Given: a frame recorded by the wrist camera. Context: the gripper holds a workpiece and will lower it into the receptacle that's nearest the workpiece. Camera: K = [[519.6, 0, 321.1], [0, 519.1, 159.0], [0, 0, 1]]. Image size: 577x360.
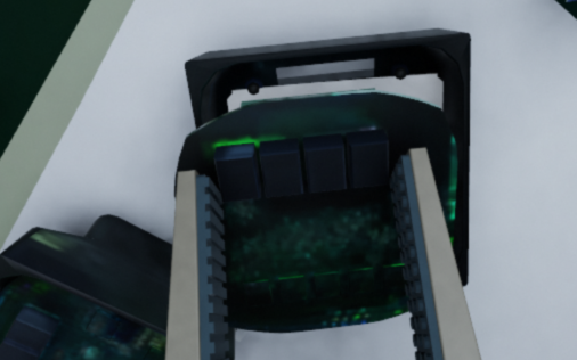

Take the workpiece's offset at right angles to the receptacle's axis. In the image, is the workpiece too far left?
Yes
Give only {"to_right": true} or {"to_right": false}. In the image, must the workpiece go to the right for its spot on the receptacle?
{"to_right": true}
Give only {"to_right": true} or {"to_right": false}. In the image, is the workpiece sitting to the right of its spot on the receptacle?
{"to_right": false}
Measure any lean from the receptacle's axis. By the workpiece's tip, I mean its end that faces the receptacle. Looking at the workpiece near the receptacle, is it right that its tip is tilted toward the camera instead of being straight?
Yes
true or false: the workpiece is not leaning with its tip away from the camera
true
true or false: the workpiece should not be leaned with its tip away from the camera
false
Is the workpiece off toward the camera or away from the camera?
away from the camera
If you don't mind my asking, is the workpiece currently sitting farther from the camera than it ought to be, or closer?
farther
